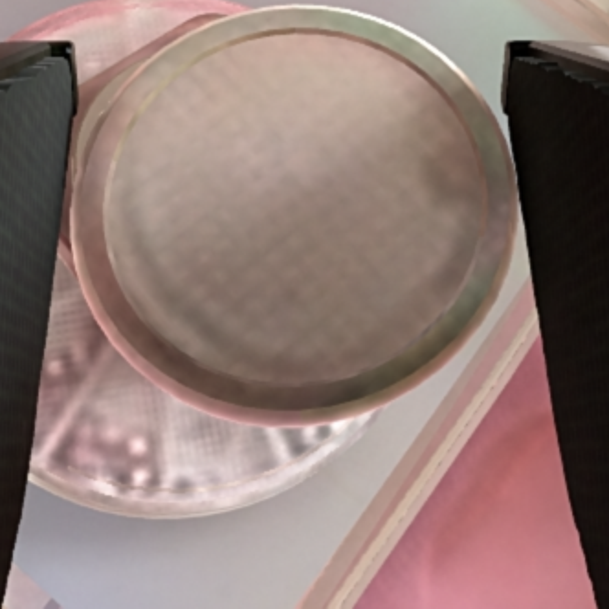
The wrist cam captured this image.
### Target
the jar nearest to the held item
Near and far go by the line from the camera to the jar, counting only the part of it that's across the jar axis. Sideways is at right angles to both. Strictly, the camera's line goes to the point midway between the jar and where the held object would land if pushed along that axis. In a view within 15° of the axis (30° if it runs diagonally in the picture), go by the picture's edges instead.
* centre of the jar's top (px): (206, 154)
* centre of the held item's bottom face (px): (296, 221)
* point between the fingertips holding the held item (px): (299, 84)
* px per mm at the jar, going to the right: 10.0
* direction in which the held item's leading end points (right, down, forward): [-0.07, 0.34, 0.94]
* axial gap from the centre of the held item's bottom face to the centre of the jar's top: 30.5 mm
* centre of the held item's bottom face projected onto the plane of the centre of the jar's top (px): (229, 326)
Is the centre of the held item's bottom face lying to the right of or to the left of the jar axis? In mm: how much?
right, 9.4 mm
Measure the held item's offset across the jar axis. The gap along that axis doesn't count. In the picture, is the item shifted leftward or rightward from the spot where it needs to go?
It's shifted rightward.
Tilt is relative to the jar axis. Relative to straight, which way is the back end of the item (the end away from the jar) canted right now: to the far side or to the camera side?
Camera side
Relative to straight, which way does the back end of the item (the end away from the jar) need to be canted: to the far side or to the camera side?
Far side
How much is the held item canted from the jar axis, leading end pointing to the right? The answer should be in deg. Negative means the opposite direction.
7.2
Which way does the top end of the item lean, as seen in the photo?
Left
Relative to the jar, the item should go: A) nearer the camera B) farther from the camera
B
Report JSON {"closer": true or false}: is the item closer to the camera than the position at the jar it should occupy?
{"closer": true}
